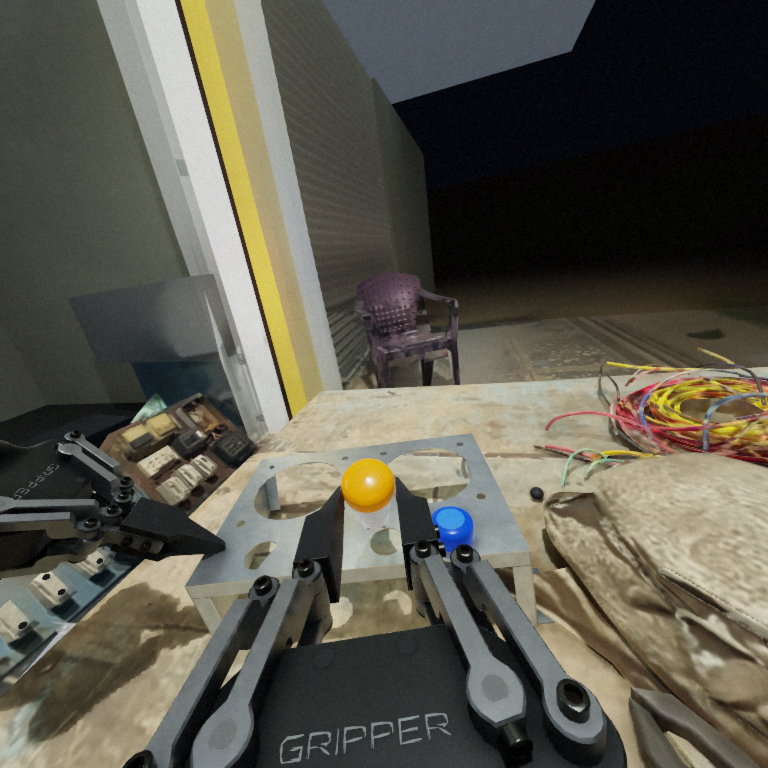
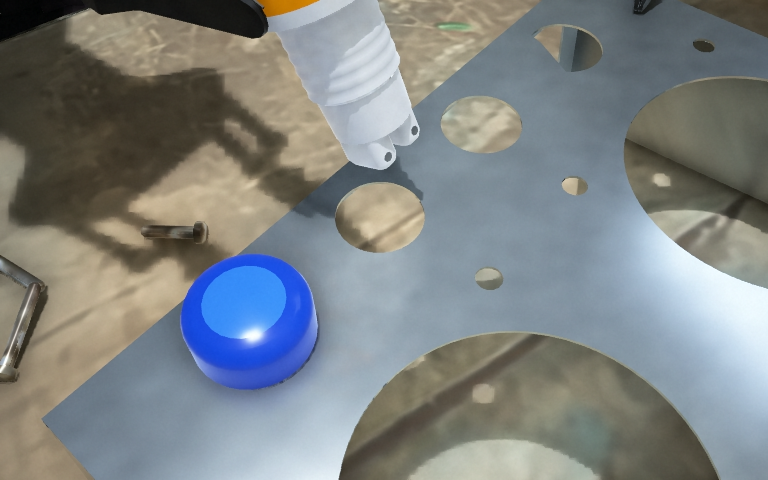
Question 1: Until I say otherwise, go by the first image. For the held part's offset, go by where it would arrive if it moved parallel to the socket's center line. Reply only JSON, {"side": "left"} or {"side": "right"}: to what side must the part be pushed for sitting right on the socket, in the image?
{"side": "right"}
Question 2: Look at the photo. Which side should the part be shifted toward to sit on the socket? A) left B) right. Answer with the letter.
B
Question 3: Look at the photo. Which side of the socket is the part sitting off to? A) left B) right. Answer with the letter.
A
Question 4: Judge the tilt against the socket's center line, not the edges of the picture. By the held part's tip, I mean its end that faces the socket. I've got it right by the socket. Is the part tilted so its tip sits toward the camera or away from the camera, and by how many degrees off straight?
Tip away from the camera, 24°
